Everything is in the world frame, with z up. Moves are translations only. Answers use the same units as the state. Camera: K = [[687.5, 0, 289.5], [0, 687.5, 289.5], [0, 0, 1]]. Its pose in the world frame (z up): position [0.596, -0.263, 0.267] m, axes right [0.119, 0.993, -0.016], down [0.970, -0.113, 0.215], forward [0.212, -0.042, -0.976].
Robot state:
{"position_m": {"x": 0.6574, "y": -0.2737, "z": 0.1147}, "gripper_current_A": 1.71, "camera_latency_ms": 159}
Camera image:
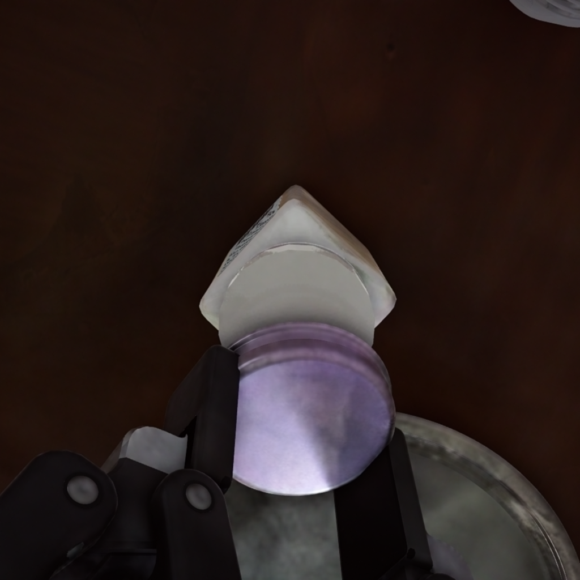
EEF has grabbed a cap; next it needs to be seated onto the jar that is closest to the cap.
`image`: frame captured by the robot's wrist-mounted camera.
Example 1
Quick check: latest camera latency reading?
159 ms
